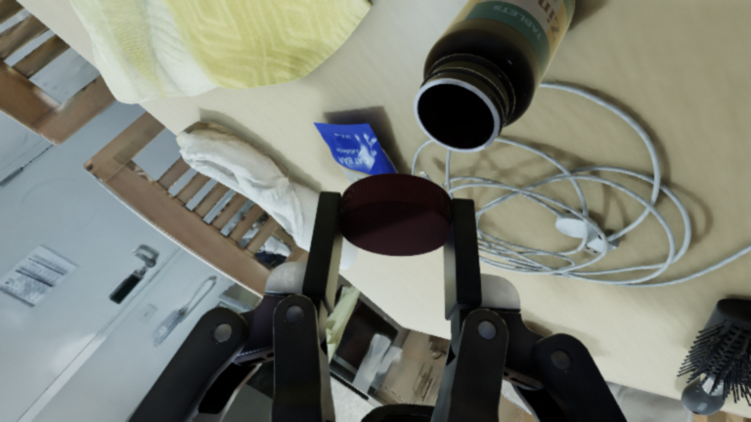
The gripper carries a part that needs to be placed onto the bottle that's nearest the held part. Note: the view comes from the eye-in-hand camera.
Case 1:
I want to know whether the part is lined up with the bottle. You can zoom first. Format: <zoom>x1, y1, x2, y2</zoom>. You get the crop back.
<zoom>220, 0, 520, 300</zoom>
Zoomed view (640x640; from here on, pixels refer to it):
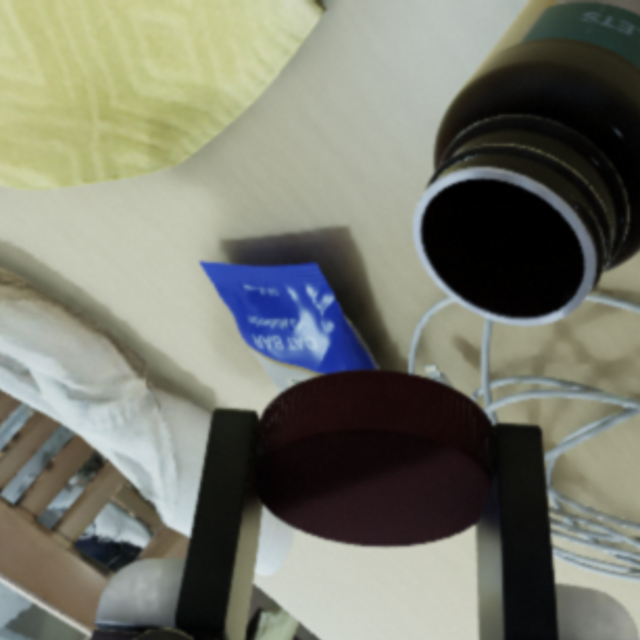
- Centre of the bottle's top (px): (498, 254)
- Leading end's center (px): (375, 442)
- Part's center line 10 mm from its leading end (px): (372, 492)
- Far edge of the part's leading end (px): (348, 496)
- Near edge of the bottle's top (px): (541, 186)
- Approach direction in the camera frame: [0.49, -0.75, 0.44]
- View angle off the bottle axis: 46°
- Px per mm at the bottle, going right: 5.5
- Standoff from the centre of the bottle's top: 39.9 mm
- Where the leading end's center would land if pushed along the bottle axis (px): (470, 290)
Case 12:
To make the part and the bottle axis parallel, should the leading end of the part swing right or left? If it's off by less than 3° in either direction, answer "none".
Right
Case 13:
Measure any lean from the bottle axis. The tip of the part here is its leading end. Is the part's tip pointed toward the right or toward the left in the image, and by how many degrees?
Toward the left, 24°
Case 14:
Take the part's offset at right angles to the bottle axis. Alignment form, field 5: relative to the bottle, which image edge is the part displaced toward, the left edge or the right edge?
Left edge
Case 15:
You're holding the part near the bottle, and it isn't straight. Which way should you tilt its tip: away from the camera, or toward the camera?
toward
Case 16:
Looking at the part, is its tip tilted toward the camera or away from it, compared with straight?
away
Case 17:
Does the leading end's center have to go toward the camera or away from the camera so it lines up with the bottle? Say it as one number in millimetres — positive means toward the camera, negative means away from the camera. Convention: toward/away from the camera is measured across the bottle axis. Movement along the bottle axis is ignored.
12.3
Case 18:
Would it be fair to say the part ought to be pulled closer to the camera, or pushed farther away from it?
pulled
